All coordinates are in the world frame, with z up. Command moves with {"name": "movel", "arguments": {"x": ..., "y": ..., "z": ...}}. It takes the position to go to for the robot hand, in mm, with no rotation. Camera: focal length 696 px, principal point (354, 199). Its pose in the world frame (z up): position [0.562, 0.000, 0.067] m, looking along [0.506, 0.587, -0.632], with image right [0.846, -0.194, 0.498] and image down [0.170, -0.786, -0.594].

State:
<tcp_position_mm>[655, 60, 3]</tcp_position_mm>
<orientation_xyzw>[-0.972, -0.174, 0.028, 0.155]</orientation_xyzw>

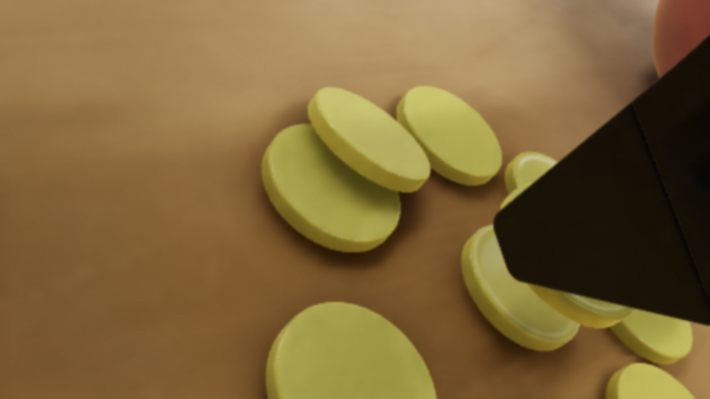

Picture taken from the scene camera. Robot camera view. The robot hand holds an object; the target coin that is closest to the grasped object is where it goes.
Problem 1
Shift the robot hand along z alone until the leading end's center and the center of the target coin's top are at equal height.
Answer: {"name": "movel", "arguments": {"x": 655, "y": 60, "z": -14}}
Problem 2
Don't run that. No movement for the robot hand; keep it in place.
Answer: {"name": "movel", "arguments": {"x": 655, "y": 60, "z": 3}}
